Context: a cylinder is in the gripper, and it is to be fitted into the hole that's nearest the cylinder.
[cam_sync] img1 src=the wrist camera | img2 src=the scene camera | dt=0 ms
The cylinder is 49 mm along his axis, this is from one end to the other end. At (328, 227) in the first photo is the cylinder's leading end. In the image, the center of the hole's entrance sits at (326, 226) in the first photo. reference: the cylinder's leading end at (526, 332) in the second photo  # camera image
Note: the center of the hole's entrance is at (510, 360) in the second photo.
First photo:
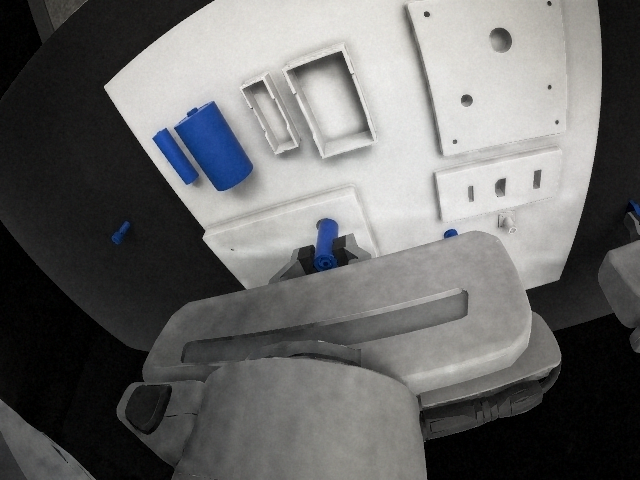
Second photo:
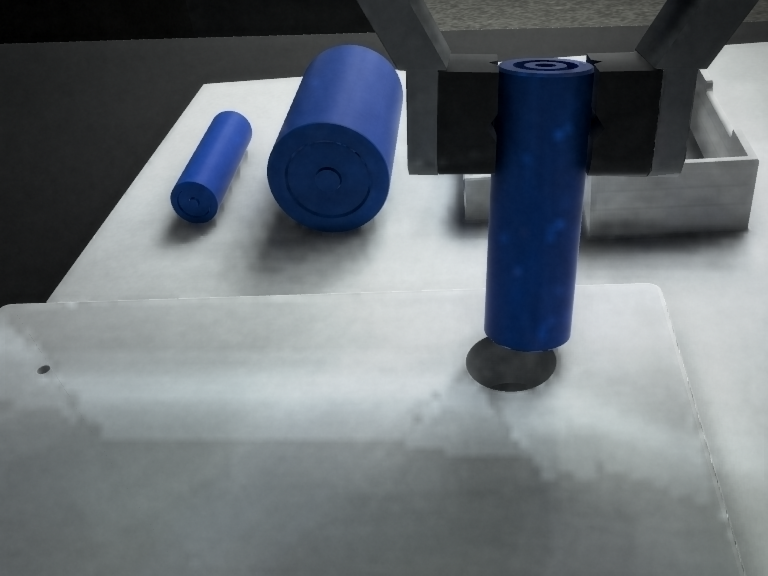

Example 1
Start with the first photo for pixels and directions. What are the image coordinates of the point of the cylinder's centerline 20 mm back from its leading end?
(327, 240)

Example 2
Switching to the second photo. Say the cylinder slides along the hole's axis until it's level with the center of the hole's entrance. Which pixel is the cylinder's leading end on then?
(527, 352)

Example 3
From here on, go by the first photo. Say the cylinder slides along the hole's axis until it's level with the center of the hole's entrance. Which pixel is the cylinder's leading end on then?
(328, 223)

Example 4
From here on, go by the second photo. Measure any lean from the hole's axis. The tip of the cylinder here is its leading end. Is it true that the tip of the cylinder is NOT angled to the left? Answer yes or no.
no

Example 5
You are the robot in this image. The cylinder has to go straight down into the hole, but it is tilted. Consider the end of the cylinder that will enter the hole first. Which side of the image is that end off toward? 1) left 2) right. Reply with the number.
1

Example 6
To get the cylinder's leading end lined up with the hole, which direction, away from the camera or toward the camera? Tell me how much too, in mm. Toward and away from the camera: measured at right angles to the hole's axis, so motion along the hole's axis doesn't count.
2.4 mm toward

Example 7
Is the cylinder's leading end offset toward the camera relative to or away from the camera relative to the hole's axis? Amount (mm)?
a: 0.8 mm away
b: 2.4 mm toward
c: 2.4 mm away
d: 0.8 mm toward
c

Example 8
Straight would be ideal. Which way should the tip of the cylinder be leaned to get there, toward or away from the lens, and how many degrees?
Away from the lens, 12°

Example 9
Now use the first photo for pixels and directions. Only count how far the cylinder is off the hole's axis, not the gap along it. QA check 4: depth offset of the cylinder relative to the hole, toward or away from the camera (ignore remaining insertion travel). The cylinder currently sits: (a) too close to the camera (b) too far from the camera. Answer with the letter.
a

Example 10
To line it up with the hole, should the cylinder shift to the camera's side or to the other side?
the other side
